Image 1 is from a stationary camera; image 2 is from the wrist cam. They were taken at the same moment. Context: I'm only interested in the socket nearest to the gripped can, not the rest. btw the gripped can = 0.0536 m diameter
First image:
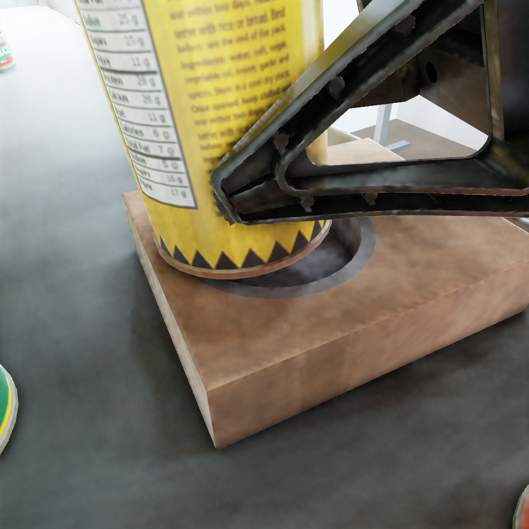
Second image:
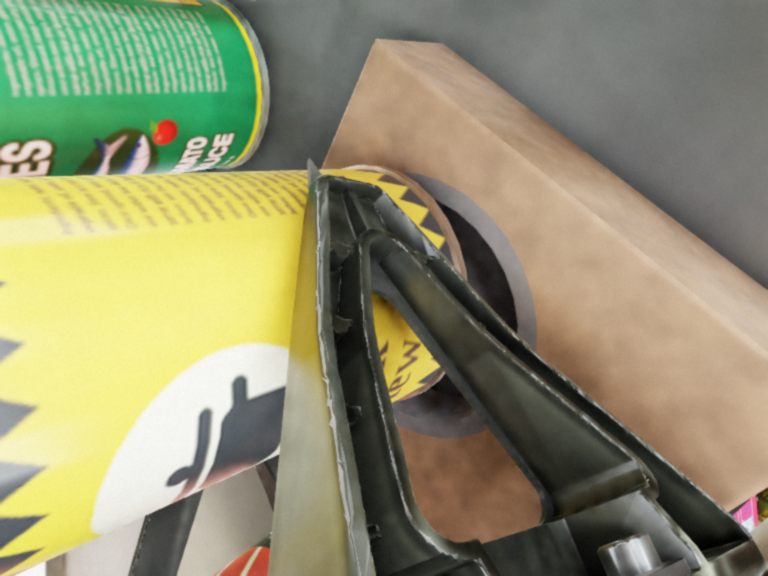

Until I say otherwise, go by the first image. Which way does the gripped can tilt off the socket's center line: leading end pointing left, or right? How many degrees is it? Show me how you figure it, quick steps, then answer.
Leading end at (243, 221)
50 mm back along its center line: (209, 41)
If it were straight, that would be at (233, 39)
The difference has a component of 24.3 px left
At about 4.36 px/mm, that's 24.3 / 4.36 = 5.6 mm
Its tail end leans asin(5.6 / 50) = 6° that way, so its leading end points right
=> right, 6 deg

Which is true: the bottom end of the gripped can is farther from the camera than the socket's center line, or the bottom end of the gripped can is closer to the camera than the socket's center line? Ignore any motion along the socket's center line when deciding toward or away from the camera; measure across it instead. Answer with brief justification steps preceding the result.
The first image: leading end at (243, 221), socket at (272, 228)
The second image: leading end at (372, 284), socket at (408, 310)
Let g be the gap along the axis, d the offset away from the first image's camera, and s the offset to the right in the first image
s ≈ -9.1 mm
In the first image it looks 2.2 mm out along the axis: 0.82 g + 0.57 d + 0.02 s = 2.2
In the second image it looks 4.8 mm out along the axis: 0.66 g - 0.75 d = 4.8
Solving: g = 4.6 mm, d = -2.4 mm
=> closer

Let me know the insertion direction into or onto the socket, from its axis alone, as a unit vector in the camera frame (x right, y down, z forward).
[0.01, 0.77, 0.64]

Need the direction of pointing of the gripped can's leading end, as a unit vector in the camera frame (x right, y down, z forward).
[0.12, 0.76, 0.63]

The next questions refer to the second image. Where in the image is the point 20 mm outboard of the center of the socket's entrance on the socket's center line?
(351, 339)

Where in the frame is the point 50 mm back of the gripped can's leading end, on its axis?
(169, 331)

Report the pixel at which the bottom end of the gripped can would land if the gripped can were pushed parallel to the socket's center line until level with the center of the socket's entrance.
(384, 279)

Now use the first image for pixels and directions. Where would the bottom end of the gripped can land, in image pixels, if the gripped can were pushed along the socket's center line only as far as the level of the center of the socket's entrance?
(243, 233)
